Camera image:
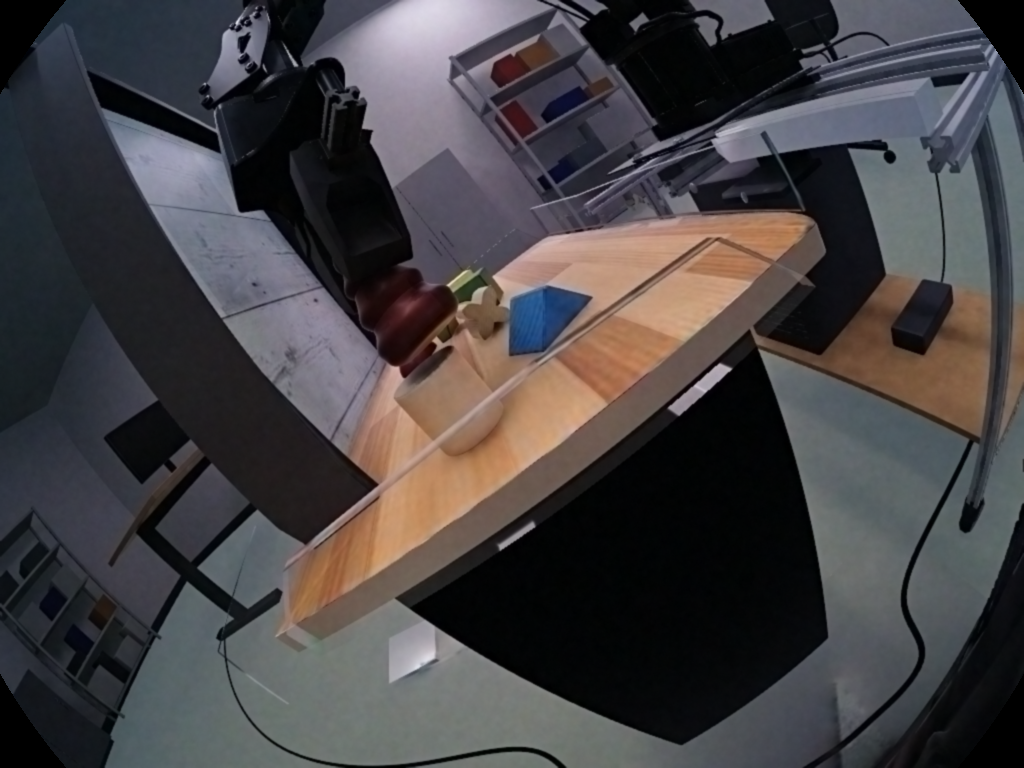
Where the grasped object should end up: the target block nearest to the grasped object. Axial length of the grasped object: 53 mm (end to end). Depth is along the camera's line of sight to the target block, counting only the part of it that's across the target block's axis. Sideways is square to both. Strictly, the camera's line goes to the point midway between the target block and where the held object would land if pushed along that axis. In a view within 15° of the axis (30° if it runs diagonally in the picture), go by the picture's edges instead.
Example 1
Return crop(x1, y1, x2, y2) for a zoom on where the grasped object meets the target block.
crop(330, 240, 540, 450)
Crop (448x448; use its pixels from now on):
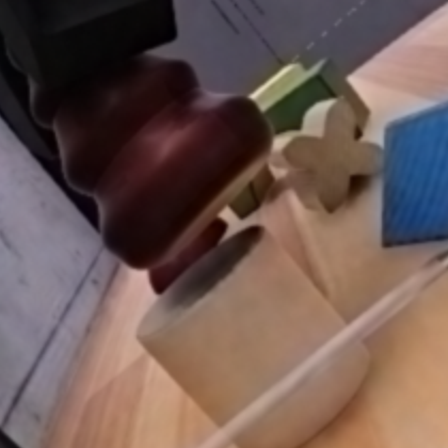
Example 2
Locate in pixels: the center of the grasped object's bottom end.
[214, 209]
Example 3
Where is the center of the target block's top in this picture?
[196, 278]
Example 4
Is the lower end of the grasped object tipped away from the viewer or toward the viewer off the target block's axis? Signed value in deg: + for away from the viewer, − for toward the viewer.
-13
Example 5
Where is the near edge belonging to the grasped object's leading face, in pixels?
[210, 201]
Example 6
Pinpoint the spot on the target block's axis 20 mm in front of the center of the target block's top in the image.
[118, 187]
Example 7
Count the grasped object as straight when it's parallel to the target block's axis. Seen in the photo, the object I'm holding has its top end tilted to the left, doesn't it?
Yes
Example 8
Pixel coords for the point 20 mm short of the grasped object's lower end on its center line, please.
[129, 124]
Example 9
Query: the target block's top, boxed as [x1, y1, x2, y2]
[133, 222, 263, 337]
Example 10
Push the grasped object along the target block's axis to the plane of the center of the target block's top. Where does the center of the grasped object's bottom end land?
[243, 243]
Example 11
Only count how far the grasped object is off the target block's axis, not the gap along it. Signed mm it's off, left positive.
-10 mm
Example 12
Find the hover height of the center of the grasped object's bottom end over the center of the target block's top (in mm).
7
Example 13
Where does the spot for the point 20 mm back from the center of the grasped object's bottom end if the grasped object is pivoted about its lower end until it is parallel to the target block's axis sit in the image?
[135, 113]
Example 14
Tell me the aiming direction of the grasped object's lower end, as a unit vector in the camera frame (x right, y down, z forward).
[0.71, 0.70, 0.13]
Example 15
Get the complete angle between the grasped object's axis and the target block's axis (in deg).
14
